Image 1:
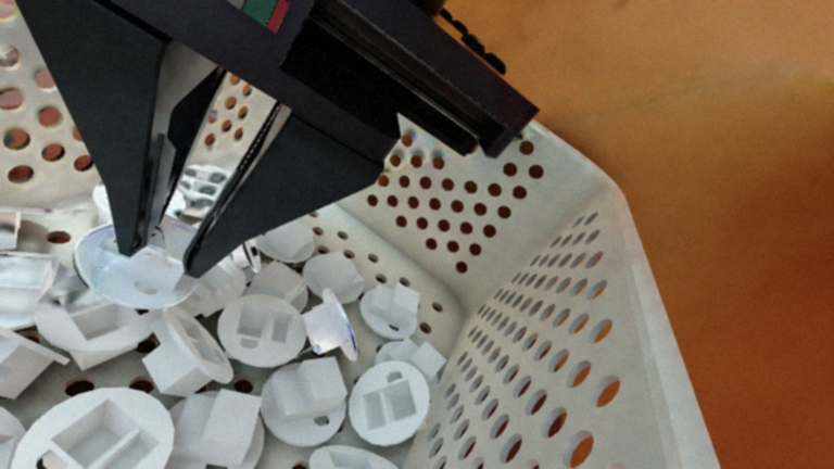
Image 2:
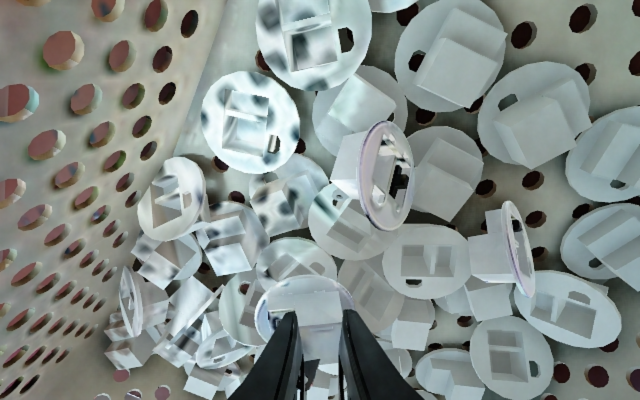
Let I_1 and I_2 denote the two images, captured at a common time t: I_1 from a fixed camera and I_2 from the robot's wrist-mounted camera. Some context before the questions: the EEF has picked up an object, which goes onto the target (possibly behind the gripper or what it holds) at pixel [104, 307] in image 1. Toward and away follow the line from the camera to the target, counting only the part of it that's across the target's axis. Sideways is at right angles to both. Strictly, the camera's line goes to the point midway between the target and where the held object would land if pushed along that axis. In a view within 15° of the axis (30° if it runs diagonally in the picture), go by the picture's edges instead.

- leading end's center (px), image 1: (139, 267)
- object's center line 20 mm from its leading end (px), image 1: (165, 225)
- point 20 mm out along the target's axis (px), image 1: (110, 265)
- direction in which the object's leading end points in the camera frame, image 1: [-0.65, 0.65, 0.39]
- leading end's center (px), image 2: (305, 312)
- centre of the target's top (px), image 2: (295, 274)
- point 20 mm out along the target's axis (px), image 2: (285, 310)
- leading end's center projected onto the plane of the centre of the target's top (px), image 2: (313, 272)
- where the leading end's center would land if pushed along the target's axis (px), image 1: (131, 310)

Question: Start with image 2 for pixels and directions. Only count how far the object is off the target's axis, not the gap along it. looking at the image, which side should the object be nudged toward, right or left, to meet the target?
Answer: left

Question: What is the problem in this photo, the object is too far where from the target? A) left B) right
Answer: B
